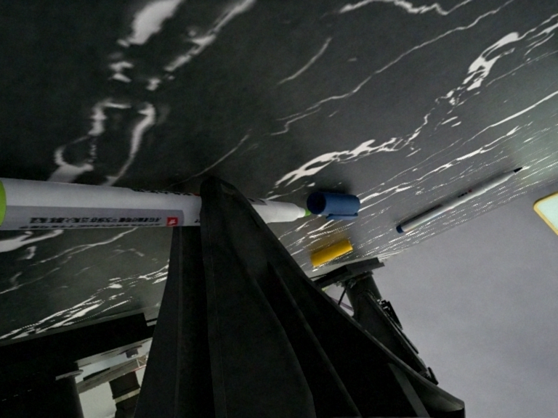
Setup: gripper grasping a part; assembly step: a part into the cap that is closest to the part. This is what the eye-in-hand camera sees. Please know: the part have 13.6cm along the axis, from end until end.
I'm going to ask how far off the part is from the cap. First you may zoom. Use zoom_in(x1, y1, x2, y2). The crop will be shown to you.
zoom_in(240, 150, 340, 250)
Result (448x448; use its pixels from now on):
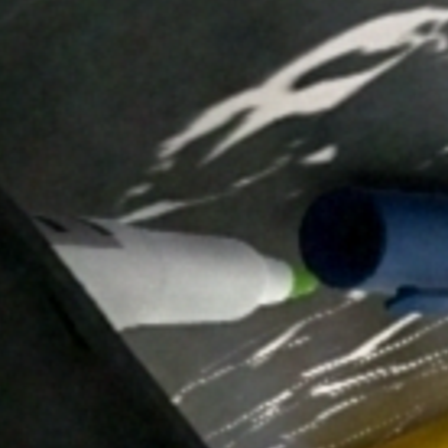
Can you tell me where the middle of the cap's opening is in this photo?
(341, 238)
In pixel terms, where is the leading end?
(313, 281)
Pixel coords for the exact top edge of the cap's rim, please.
(343, 194)
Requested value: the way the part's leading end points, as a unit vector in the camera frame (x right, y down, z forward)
[0.55, 0.02, 0.83]
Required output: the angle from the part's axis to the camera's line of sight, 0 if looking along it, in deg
29.3 degrees
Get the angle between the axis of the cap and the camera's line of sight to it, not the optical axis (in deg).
28.5 degrees
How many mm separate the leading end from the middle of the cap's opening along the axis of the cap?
2 mm
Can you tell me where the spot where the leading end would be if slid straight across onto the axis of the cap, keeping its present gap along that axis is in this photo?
(331, 238)
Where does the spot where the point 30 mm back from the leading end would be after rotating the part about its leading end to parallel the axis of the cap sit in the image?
(151, 279)
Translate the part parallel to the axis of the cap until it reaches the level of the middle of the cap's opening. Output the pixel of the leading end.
(323, 282)
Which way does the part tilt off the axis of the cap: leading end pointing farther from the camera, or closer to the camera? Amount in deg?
farther, 0.1 degrees
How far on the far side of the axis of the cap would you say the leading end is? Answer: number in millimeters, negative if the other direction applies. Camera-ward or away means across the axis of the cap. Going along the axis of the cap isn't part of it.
+2
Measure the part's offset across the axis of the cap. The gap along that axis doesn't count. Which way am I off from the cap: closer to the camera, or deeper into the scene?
Deeper into the scene.
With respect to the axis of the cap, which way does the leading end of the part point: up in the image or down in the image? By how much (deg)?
down, 0.2 degrees
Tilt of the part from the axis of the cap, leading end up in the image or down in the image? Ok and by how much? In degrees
down, 0.2 degrees
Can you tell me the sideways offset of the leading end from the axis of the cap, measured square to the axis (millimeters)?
5 mm
